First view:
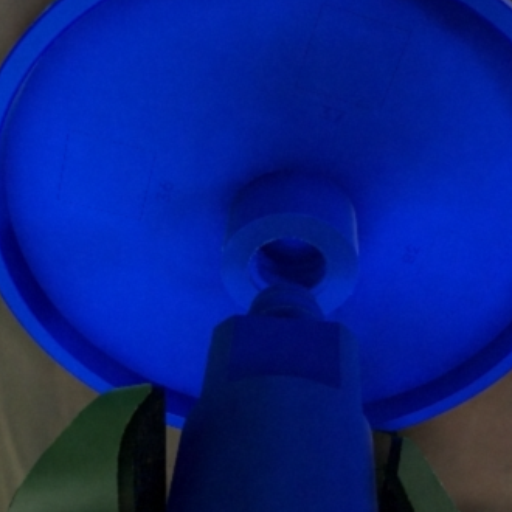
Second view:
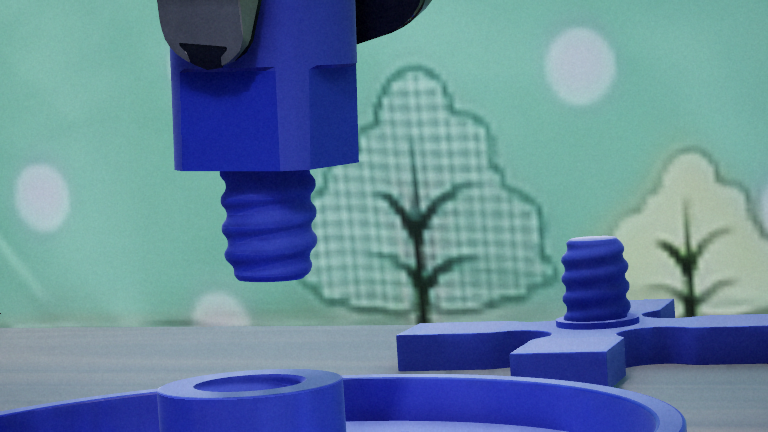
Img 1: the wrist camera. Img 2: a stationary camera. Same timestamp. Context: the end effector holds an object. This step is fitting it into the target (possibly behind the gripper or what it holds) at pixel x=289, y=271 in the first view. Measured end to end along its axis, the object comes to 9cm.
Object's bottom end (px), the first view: (286, 304)
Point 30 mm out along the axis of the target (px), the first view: (286, 338)
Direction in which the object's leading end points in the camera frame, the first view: [-0.03, -0.53, 0.85]
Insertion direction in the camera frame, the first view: [-0.04, -0.56, 0.83]
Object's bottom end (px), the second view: (272, 278)
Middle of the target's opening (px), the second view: (248, 382)
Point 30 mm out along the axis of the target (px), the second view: (240, 255)
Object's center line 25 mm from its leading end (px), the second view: (268, 171)
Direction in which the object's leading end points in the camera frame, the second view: [0.03, 1.00, 0.08]
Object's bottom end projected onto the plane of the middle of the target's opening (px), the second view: (279, 382)
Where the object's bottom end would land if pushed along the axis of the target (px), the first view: (288, 251)

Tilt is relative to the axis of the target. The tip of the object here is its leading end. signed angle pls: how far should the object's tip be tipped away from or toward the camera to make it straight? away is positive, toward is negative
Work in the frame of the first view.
-1.8°

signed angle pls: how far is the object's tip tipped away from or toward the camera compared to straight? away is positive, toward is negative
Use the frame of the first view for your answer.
+1.8°

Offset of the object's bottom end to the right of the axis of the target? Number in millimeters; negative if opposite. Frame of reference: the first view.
-0.5

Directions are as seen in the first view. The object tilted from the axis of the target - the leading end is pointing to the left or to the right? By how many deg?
0.5° right

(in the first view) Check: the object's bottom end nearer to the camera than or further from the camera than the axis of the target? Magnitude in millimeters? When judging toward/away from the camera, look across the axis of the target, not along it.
7.6 mm nearer

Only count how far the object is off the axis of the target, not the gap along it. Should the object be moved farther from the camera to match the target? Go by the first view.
Yes
